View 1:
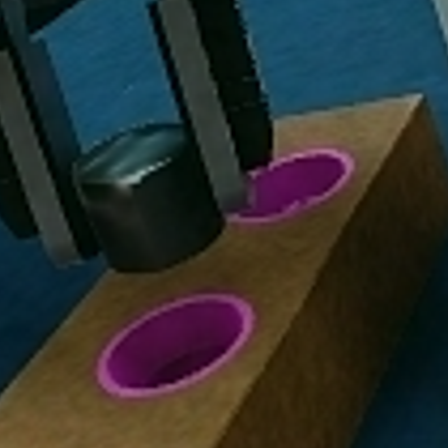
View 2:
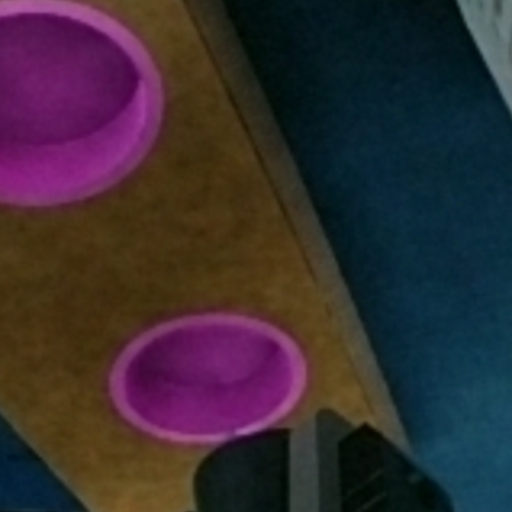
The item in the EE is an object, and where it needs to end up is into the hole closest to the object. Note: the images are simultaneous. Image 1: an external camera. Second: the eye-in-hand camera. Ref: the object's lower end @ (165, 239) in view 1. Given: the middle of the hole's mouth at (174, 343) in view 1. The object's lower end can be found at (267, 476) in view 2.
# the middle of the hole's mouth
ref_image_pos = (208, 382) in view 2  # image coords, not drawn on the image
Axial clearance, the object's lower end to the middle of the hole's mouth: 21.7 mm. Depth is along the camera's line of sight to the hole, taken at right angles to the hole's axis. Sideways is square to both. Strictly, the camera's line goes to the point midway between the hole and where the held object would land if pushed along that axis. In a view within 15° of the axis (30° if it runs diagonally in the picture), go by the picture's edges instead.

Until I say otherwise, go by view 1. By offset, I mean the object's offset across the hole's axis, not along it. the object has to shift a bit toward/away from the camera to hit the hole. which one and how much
away, 4.4 mm

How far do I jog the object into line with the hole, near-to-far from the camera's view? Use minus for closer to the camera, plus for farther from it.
+4.4 mm
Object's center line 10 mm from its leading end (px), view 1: (146, 190)
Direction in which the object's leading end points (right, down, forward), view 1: [0.26, 0.90, 0.34]
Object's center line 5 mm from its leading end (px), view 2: (272, 504)
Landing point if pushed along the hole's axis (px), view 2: (252, 365)
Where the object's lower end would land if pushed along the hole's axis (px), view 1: (210, 338)
